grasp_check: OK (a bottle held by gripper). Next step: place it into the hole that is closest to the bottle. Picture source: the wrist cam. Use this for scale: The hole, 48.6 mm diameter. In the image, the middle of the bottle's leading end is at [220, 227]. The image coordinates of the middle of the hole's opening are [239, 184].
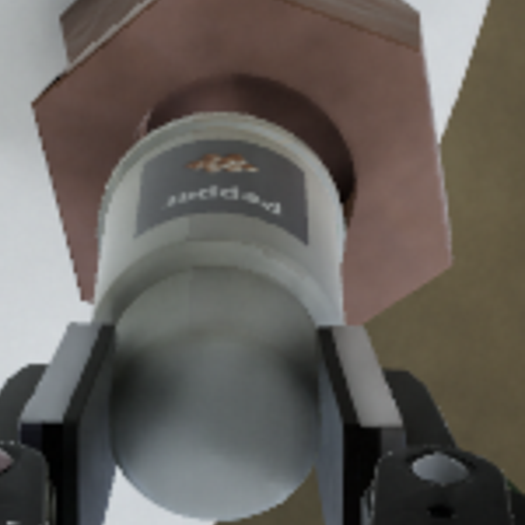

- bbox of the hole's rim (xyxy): [126, 74, 355, 287]
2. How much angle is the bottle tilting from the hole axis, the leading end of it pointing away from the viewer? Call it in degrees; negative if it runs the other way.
6.1
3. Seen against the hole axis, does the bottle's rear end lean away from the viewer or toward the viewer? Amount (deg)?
toward, 6.1°
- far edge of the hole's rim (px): [205, 280]
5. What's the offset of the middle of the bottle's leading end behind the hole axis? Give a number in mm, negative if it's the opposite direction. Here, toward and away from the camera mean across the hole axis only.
-0.3
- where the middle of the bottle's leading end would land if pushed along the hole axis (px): [237, 182]
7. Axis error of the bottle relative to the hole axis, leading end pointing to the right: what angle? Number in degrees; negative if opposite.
-6.6
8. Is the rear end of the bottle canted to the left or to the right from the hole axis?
right
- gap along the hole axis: 21.9 mm
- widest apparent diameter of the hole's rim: 232 px
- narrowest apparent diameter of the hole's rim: 210 px
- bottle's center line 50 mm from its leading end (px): [216, 354]
